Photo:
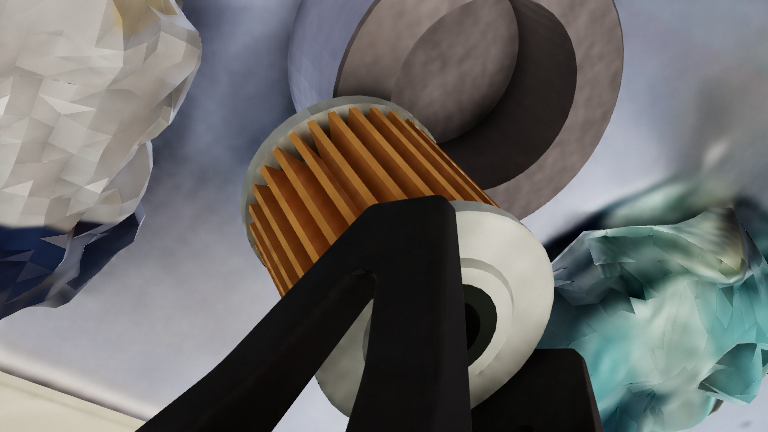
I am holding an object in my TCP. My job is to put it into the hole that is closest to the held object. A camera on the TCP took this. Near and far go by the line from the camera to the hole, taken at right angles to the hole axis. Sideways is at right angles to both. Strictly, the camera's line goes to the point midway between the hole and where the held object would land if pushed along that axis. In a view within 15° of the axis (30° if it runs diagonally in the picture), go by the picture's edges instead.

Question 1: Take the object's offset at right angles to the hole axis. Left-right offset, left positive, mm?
35 mm

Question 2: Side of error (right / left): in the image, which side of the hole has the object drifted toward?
Left

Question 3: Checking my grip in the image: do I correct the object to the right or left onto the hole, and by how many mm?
Right, 35 mm
